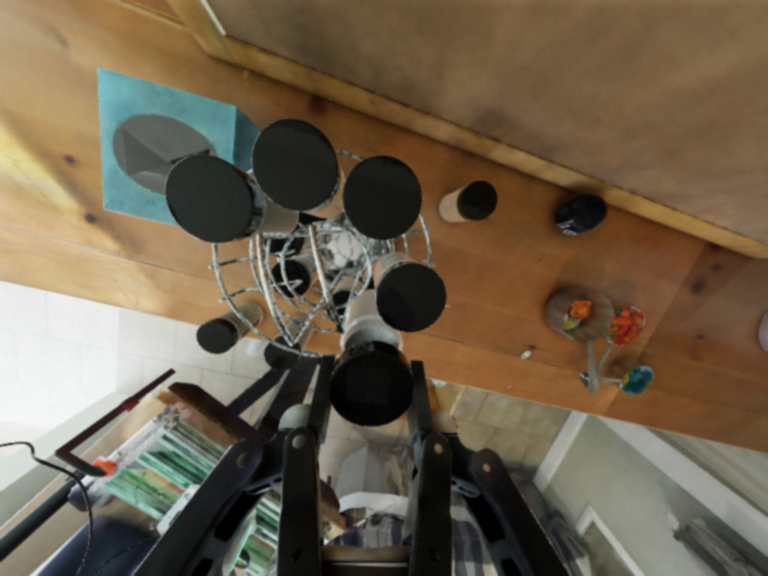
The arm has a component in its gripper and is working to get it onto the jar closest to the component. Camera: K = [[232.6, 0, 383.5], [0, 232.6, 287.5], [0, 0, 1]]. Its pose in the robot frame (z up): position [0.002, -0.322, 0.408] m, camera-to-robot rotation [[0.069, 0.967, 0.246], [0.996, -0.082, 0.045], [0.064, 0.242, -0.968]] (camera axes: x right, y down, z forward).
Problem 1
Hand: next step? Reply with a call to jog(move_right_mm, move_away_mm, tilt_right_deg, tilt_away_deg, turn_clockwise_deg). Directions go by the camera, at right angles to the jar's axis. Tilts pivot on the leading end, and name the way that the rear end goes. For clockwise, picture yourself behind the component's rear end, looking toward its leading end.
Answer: jog(0.2, -1.8, 1, 1, 0)

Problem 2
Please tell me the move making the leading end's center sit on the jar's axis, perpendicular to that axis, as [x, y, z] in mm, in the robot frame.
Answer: [-1.8, 0.3, 0.0]

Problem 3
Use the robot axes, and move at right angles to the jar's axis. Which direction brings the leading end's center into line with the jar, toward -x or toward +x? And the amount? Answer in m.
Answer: -x, 0.0018 m

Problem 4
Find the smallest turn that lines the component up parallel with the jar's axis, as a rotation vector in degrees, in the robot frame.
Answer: [-1, 1, 0]

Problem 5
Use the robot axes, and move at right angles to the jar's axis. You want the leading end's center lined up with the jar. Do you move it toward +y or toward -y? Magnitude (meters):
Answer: +y, 0.0003 m

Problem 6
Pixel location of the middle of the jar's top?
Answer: [371, 354]

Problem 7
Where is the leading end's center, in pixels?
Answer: [372, 376]

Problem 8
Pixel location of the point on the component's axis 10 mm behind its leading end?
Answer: [372, 388]

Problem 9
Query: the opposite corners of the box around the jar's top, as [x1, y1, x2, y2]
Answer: [340, 325, 402, 381]

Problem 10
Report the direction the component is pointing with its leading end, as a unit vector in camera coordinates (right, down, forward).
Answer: [-0.05, -0.22, 0.97]

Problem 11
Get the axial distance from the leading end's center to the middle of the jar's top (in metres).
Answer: 0.0209 m

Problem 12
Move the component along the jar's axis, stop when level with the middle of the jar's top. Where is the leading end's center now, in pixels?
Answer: [371, 356]

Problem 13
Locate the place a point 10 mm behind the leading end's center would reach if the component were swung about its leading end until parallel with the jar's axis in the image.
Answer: [372, 388]

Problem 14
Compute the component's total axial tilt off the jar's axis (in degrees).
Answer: 1.5°
